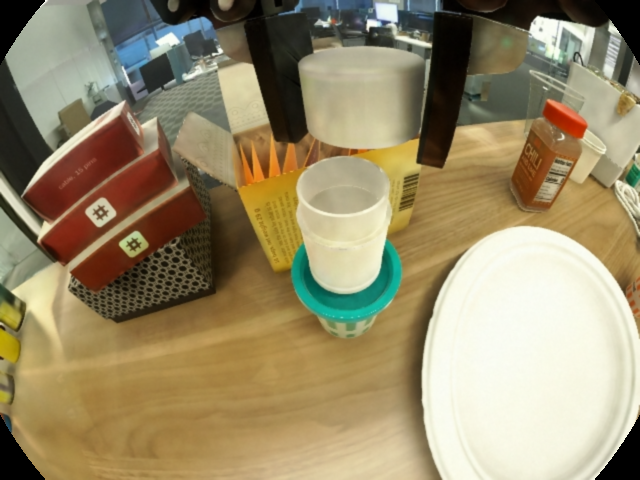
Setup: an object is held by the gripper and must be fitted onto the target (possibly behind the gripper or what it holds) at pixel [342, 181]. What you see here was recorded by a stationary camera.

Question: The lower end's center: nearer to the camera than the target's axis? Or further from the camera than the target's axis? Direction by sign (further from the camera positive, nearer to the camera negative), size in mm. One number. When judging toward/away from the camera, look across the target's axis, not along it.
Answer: 6.2

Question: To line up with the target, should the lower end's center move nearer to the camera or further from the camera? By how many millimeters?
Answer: nearer, 6.2 mm

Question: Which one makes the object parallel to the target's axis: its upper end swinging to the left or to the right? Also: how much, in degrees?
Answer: right, 1 deg

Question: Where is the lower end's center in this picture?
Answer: [363, 120]

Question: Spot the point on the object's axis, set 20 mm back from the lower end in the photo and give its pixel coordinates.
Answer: [361, 53]

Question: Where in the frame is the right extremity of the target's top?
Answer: [390, 181]

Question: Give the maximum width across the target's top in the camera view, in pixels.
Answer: 94 px

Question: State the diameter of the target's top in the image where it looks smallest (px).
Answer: 60 px

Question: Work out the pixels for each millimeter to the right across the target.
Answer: 3.2

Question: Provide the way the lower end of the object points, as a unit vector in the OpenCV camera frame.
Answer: [0.12, 0.61, 0.78]

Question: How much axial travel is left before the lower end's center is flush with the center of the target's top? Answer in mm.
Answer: 18.0 mm

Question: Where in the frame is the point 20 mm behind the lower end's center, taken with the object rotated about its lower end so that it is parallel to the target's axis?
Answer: [362, 53]

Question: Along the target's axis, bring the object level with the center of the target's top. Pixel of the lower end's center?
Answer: [363, 169]
